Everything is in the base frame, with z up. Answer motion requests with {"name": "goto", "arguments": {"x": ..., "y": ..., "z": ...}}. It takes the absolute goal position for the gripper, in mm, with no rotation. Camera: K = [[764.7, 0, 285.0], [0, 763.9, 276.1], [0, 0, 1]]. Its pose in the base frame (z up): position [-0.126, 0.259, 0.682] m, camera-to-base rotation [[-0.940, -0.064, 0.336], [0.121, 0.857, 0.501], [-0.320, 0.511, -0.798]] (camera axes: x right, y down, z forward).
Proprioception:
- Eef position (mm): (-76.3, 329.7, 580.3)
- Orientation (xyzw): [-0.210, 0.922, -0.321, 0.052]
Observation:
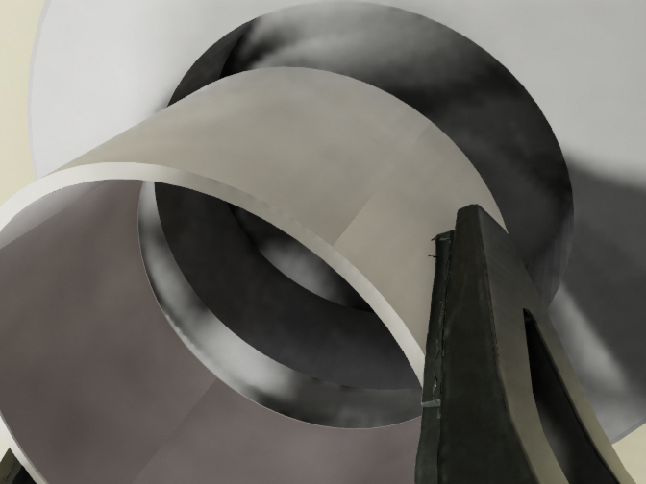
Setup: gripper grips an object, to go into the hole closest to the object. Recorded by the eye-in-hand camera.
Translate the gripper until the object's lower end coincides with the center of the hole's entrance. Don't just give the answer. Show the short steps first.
Now at (-76.3, 329.7, 580.3)
Move by (-8.3, -9.8, -3.7)
x: -76.3 - 8.3 = -84.6
y: 329.7 - 9.8 = 319.9
z: 580.3 - 3.7 = 576.6
So: {"name": "goto", "arguments": {"x": -84.6, "y": 319.9, "z": 576.6}}

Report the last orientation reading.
[-0.210, 0.922, -0.321, 0.052]
